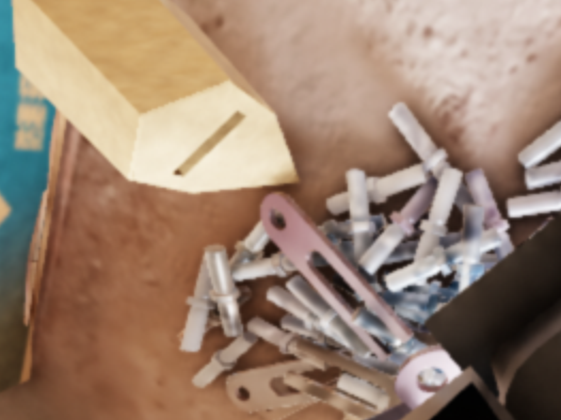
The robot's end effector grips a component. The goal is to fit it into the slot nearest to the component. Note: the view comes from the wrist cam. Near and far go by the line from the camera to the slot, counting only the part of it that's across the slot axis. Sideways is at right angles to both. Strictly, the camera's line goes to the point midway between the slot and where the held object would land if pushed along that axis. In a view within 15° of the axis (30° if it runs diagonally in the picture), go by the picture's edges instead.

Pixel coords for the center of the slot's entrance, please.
(209, 144)
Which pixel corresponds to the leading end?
(410, 357)
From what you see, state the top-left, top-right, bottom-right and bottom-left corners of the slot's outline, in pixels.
(171, 173), (237, 110), (246, 116), (183, 176)
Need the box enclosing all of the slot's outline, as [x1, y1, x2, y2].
[171, 110, 246, 176]
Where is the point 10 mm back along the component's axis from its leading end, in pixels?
(432, 377)
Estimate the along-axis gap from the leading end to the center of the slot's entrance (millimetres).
88.4 mm
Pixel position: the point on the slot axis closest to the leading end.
(405, 353)
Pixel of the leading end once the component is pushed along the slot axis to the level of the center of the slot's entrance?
(188, 119)
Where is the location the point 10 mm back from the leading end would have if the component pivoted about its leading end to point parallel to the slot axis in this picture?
(432, 380)
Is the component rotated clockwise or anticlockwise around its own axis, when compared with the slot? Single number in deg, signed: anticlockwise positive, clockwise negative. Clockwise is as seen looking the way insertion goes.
+9
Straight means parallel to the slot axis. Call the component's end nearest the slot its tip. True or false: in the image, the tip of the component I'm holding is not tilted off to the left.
False
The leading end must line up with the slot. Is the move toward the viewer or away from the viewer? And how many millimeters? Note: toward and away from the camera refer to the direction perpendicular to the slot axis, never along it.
away, 13.5 mm
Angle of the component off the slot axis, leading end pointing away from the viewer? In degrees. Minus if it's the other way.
-14
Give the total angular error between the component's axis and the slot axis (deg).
14°
